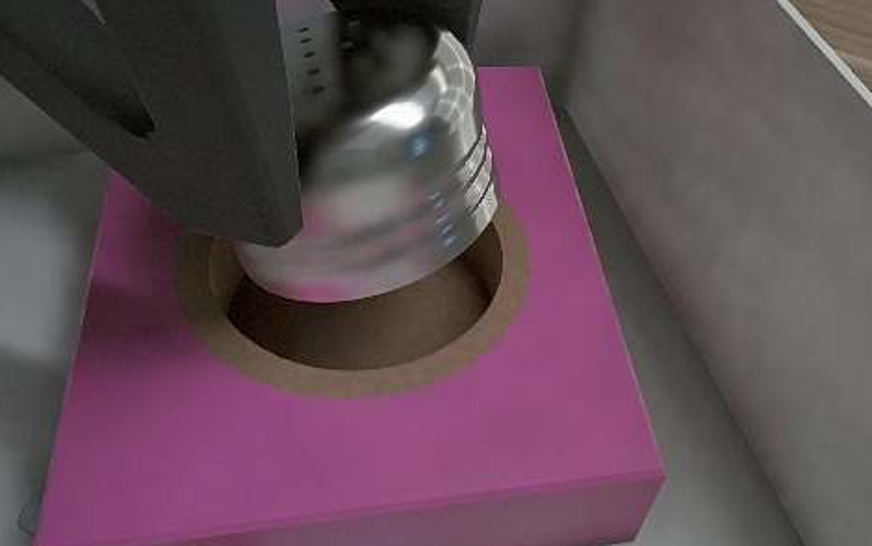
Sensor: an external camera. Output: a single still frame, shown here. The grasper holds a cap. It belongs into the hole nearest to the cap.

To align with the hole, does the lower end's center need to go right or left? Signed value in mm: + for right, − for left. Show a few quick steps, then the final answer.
Lower end at (371, 209), hole at (361, 252)
Gap along the axis ≈ 6.7 mm
Pushed straight in, it lands at (372, 245)
Its miss has a component of 11.8 px right
Scale that way ≈ 7.84 px/mm
Offset = 11.8 / 7.84 = 1.5 mm
=> -1.5

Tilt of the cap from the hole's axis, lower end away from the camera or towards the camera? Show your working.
If it were straight, the cap would be seen about 45° from end-on
It's seen about 56° from end-on
Its top leans 56 - 45 = 11° away from the camera, so its lower end points towards the camera
=> Towards

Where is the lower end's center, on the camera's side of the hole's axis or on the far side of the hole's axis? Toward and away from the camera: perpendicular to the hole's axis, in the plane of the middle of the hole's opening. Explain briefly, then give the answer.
Lower end at (371, 209), hole at (361, 252)
Gap along the axis ≈ 6.7 mm
Pushed straight in, it lands at (372, 245)
Its miss has a component of 6.3 px away from the camera
Scale that way ≈ 5.62 px/mm
Offset = 6.3 / 5.62 = 1.1 mm
=> Far side

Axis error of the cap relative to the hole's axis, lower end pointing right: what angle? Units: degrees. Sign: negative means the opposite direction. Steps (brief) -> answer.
Lower end at (371, 209)
20 mm back along its center line: (314, 65)
If it were straight, that would be at (365, 76)
The difference has a component of 50.3 px left
At about 9.56 px/mm, that's 50.3 / 9.56 = 5.3 mm
Its top leans asin(5.3 / 20) = 15° that way, so its lower end points right
=> 15

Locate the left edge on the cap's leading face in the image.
(239, 242)

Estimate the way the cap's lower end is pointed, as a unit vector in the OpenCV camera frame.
[0.15, 0.73, 0.67]

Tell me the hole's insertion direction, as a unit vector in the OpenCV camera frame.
[-0.15, 0.65, 0.75]

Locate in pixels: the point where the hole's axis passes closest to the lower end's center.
(359, 216)
